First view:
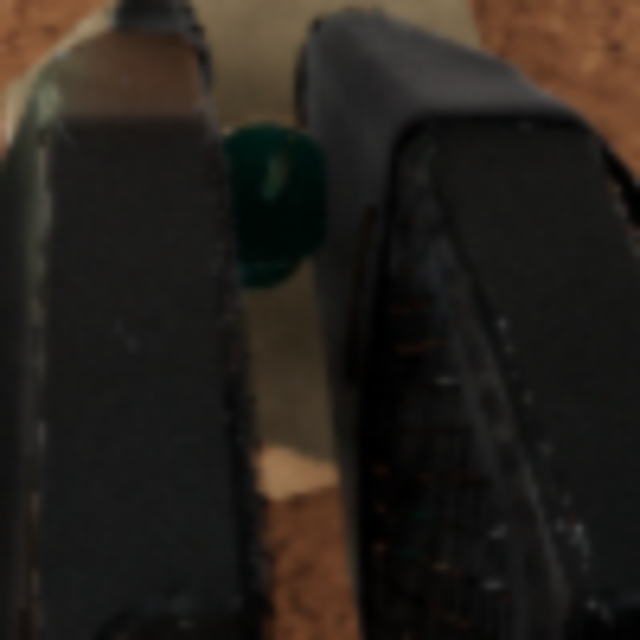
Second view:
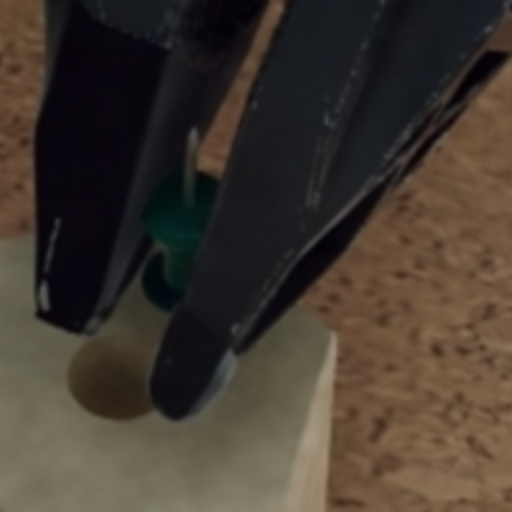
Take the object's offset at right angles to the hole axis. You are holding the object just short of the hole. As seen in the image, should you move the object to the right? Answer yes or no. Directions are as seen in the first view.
Yes
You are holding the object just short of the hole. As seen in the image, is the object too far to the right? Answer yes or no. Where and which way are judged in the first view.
No
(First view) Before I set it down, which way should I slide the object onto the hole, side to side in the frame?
Right
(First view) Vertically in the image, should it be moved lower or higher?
Higher
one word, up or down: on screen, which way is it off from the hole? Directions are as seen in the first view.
down
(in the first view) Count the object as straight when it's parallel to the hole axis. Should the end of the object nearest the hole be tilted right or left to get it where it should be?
left
